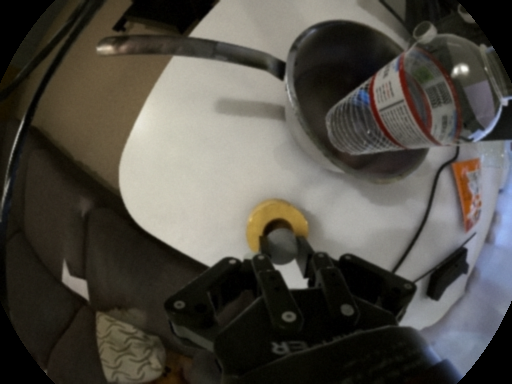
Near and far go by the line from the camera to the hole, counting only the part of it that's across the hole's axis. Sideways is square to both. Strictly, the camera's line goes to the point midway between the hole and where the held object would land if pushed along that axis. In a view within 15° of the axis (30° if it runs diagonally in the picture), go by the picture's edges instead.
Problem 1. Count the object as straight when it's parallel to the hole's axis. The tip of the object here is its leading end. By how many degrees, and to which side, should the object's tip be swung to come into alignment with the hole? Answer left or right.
7.1 degrees, left

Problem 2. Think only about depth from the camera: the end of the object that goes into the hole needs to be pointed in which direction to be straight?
Away from the camera

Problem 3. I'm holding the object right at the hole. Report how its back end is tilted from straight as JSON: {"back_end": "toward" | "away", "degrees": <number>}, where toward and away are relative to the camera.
{"back_end": "away", "degrees": 17.9}

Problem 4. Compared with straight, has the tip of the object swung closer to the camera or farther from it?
closer
